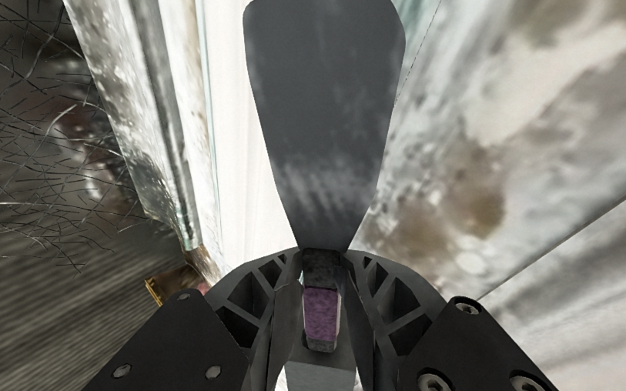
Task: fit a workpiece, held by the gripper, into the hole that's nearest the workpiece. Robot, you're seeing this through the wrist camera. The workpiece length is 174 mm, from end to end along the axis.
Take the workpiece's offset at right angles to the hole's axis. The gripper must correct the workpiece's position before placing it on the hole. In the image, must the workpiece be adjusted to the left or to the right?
To the left
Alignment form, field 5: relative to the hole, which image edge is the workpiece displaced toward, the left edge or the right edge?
Right edge
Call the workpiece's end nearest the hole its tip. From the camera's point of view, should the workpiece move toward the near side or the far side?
Toward the far side.
